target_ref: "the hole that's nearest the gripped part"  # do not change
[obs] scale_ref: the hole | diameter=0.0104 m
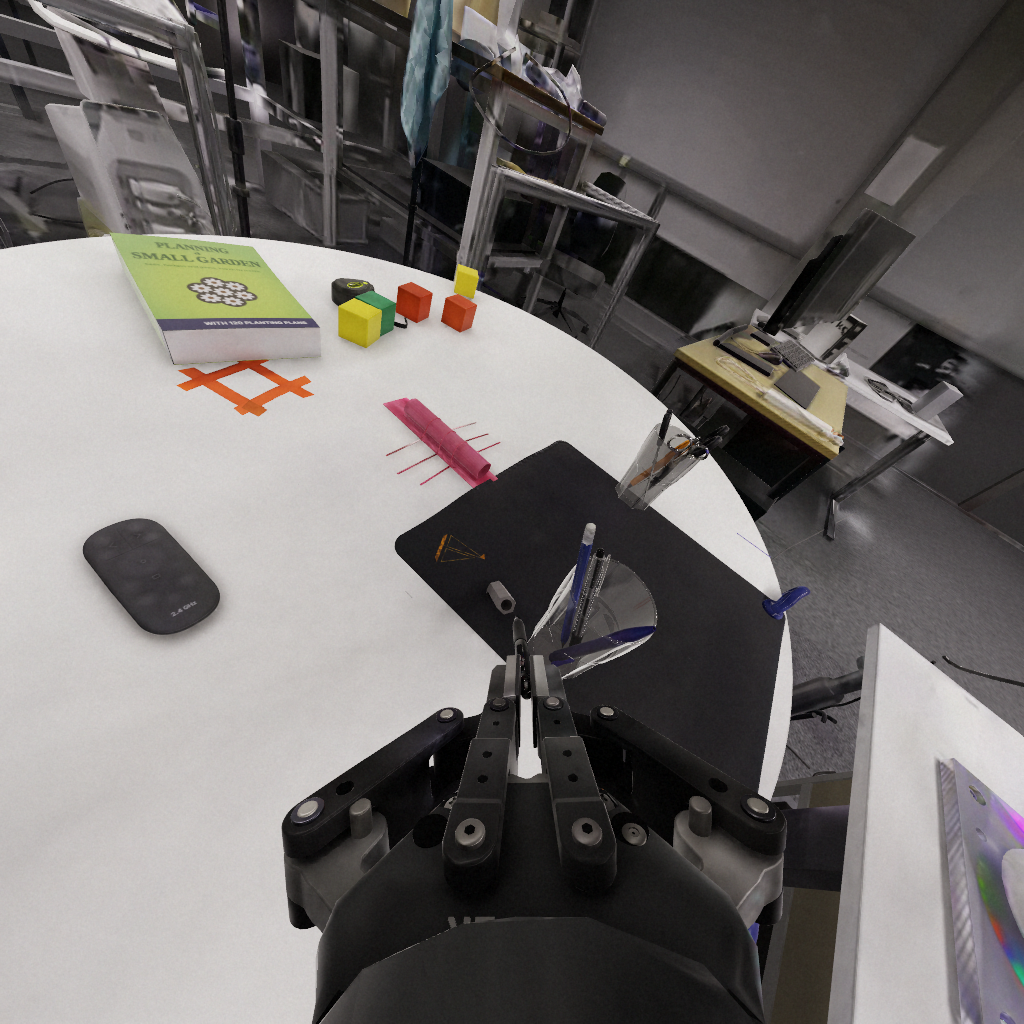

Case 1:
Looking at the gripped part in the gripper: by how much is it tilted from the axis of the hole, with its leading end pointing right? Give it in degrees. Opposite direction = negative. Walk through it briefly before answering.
Leading end at (517, 615)
50 mm back along its center line: (519, 635)
If it were straight, that would be at (533, 639)
The difference has a component of 13.3 px left
At about 1.43 px/mm, that's 13.3 / 1.43 = 9.3 mm
Its back end leans asin(9.3 / 50) = 11° that way, so its leading end points right
So: 11
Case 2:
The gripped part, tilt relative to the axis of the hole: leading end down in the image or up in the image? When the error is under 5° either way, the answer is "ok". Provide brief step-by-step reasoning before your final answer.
Leading end at (517, 615)
50 mm back along its center line: (519, 635)
If it were straight, that would be at (533, 639)
The difference has a component of 4.2 px up in the image
At about 1.44 px/mm, that's 4.2 / 1.44 = 2.9 mm
Its back end leans asin(2.9 / 50) = 3° that way, so its leading end points down in the image
So: ok
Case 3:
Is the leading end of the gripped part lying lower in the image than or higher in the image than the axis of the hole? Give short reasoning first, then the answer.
Leading end at (517, 615), hole at (506, 605)
Gap along the axis ≈ 36.9 mm
Pushed straight in, it lands at (508, 602)
Its miss has a component of 2.2 px up in the image
Scale that way ≈ 1.08 px/mm
Offset = 2.2 / 1.08 = 2.0 mm
So: Higher
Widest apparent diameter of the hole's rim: 12 px
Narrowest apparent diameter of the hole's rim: 11 px
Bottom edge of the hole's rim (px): (506, 610)
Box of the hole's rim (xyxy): [500, 599, 512, 610]
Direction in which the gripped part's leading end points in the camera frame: [-0.02, 0.01, 1.00]
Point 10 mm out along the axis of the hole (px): (508, 608)
